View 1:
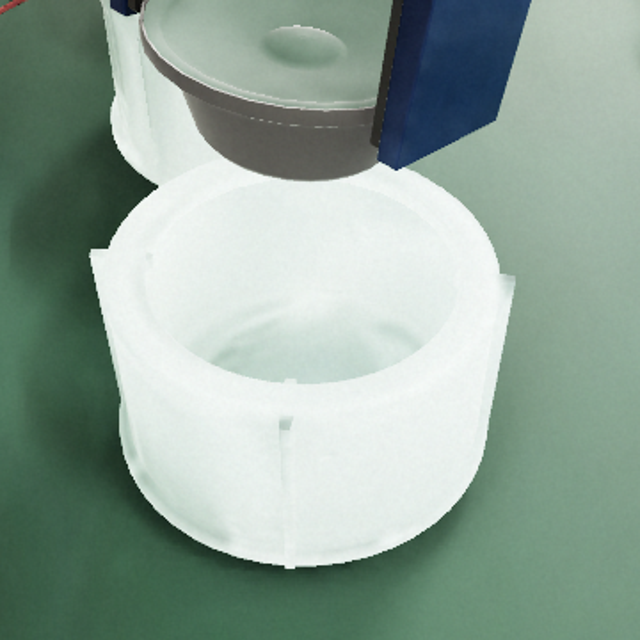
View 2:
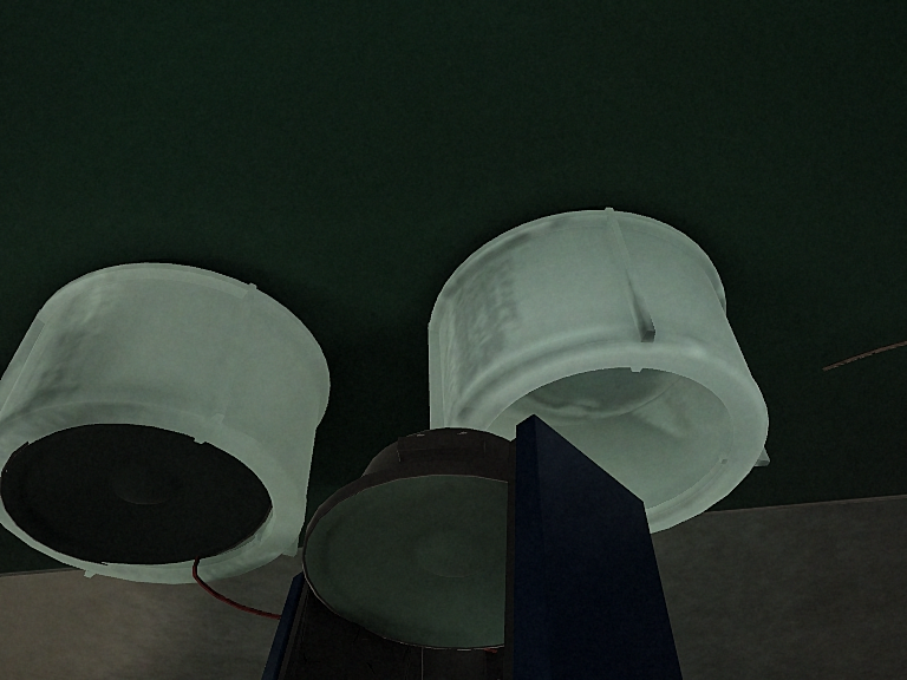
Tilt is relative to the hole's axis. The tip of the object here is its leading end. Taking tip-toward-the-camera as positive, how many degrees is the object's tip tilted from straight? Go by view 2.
-5 degrees

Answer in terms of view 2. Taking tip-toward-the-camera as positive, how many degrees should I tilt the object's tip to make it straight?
5 degrees

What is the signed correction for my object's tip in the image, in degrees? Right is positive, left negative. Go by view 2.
-3°

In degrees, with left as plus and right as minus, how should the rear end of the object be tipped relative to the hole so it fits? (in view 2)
-3°

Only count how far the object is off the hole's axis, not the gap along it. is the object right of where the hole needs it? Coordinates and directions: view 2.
no

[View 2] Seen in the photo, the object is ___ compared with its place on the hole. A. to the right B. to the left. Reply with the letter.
B

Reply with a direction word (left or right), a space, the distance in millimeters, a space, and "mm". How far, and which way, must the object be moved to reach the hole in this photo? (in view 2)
right 29 mm
